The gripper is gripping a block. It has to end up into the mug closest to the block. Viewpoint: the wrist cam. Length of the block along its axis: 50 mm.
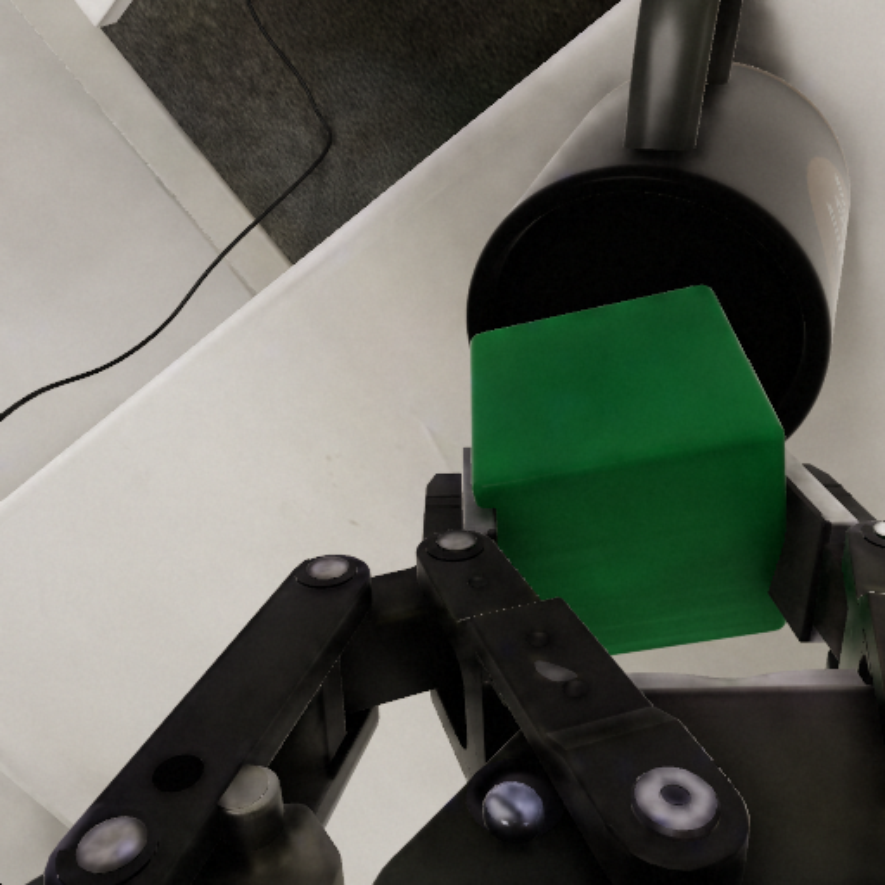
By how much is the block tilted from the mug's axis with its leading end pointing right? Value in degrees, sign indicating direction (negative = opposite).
-21.0
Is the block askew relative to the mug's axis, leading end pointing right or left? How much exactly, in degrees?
21.0 degrees left
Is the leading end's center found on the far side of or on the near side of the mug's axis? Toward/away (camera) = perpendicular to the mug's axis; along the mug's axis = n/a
Far side
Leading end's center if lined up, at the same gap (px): (609, 400)
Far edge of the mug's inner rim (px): (580, 464)
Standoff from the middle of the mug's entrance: 0.022 m
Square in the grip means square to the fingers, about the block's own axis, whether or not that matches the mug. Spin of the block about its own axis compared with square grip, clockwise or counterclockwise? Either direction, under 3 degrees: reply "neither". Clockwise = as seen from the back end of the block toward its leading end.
Counterclockwise
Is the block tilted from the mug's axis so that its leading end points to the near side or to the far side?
Far side
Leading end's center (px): (603, 401)
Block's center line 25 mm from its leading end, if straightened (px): (572, 469)
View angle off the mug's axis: 32.2 degrees
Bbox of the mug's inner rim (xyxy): [479, 193, 807, 479]
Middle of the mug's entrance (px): (630, 351)
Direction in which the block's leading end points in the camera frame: [0.02, -0.62, 0.79]
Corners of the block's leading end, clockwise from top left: (468, 332), (710, 279), (723, 463), (516, 501)
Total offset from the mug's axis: 0.002 m
